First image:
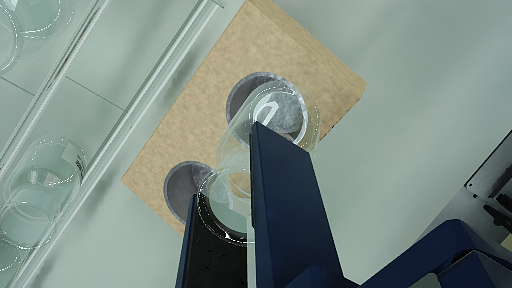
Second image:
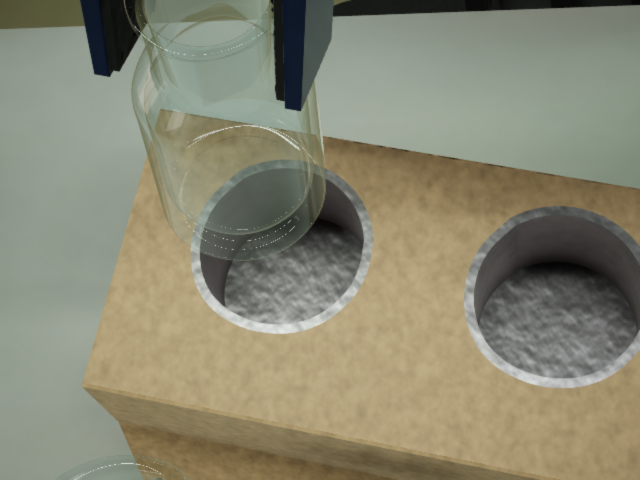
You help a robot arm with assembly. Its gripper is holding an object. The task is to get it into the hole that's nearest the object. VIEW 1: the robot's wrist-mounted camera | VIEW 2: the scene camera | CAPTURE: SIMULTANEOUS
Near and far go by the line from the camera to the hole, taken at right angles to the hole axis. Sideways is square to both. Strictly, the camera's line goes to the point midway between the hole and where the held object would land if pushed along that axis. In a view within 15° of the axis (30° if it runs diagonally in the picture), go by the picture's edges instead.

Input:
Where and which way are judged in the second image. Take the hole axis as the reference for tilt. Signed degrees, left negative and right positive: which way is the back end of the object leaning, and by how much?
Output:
+6°
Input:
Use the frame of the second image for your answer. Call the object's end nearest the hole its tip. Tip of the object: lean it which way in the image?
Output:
Right
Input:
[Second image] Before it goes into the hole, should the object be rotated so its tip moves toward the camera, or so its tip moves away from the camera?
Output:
It should be rotated so its tip moves away from the camera.
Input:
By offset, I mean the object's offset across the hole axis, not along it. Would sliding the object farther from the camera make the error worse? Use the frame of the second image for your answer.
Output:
Yes
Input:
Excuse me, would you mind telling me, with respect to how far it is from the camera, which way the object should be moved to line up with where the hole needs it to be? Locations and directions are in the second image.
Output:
Nearer the camera
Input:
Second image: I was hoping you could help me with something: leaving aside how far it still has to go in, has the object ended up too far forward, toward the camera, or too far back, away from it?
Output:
back
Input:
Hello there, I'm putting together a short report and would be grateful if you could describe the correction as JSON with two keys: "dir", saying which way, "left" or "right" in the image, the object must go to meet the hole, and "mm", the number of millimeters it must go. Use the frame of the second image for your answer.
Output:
{"dir": "right", "mm": 3}
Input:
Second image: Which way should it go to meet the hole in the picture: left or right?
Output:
Right
